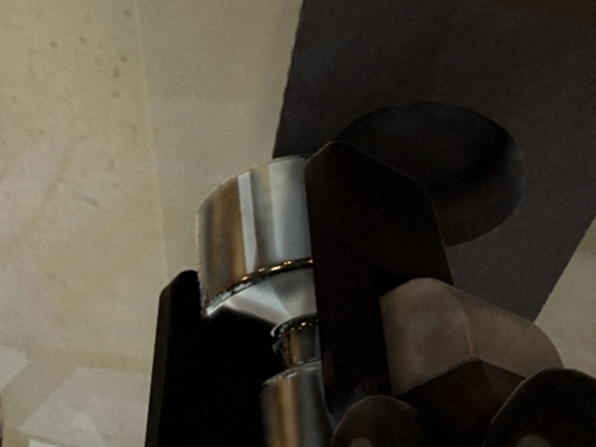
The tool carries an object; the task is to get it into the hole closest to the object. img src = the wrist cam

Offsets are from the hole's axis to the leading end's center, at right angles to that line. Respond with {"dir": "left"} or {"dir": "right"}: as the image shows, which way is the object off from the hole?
{"dir": "left"}
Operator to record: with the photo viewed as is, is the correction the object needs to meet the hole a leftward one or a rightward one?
Rightward
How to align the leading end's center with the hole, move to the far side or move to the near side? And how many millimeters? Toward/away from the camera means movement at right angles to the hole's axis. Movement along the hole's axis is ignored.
near side, 0.6 mm
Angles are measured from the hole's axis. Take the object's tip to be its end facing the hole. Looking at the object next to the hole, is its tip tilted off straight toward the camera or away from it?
Its tip is tilted off toward the camera.
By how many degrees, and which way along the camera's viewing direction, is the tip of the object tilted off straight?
13° toward the camera
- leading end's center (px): [296, 209]
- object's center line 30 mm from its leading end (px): [326, 392]
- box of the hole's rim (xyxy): [321, 101, 525, 248]
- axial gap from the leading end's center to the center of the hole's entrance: 8.0 mm
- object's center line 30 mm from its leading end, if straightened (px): [277, 371]
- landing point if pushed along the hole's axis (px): [300, 177]
